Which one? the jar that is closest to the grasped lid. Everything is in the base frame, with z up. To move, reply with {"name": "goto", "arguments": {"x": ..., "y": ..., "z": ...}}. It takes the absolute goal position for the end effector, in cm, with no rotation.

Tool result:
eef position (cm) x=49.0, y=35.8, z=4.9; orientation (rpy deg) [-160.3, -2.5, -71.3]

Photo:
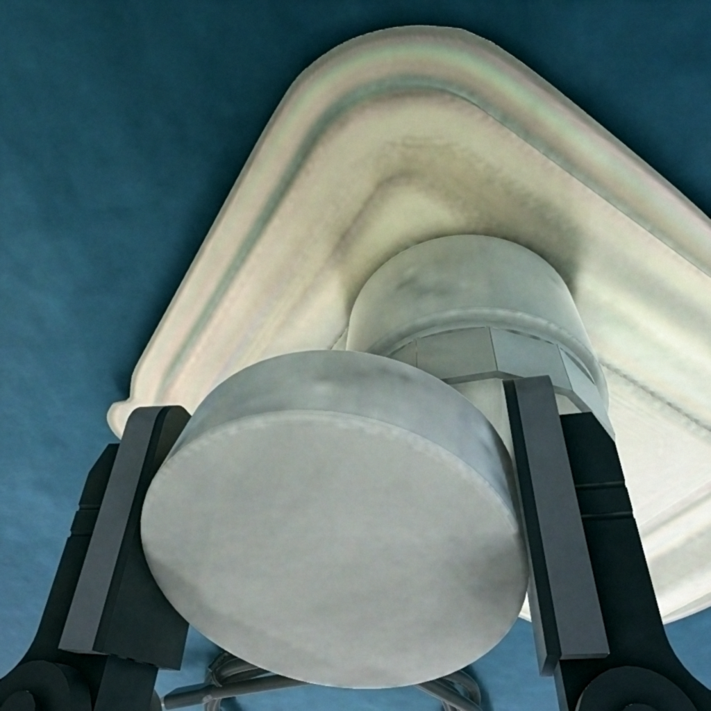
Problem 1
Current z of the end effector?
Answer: 4.9 cm
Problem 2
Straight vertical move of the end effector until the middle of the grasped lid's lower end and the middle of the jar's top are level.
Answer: {"name": "goto", "arguments": {"x": 49.0, "y": 35.8, "z": 4.0}}
